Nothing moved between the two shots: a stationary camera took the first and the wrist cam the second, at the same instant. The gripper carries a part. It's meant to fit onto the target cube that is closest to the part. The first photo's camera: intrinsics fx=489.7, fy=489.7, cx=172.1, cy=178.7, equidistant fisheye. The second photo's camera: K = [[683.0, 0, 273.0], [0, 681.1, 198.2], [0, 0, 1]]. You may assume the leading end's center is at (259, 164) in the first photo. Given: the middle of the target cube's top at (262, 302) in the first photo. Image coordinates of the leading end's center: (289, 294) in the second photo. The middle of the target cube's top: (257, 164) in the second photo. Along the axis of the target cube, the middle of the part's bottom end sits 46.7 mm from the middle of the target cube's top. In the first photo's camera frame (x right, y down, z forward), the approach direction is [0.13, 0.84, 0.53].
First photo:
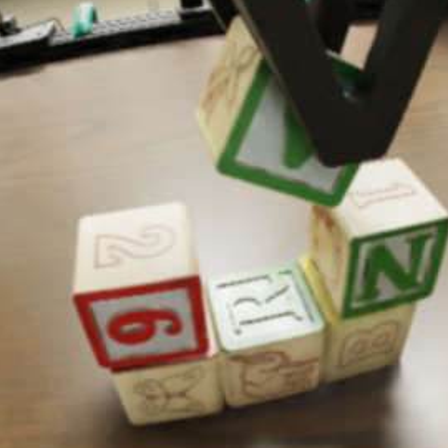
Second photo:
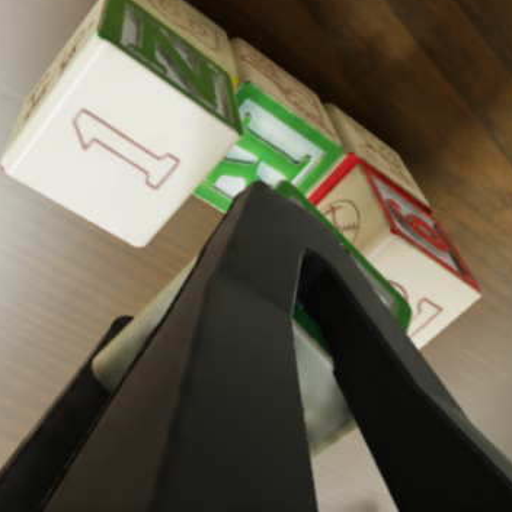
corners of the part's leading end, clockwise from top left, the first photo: (191, 123), (293, 157), (336, 211), (213, 173)
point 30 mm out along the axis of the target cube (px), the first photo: (260, 220)
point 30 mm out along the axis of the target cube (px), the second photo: (275, 240)
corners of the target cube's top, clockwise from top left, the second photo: (246, 77), (349, 150), (266, 240), (163, 179)
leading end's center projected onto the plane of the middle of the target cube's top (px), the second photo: (257, 163)
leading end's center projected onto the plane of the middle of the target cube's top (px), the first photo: (263, 303)
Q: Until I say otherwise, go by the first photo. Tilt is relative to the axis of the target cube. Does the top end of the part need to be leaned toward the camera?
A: Yes
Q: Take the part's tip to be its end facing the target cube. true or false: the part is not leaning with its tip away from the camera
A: true
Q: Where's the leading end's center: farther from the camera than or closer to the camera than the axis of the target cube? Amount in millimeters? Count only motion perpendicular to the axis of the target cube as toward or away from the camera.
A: 0.4 mm closer
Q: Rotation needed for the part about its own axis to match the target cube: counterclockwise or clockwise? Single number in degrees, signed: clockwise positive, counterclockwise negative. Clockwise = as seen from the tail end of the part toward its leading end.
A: -2
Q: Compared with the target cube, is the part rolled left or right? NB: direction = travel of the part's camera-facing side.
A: left
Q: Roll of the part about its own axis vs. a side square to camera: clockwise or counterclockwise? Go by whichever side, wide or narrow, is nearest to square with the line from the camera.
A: counterclockwise
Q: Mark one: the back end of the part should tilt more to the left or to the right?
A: left
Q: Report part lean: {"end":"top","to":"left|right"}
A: {"end":"top","to":"right"}
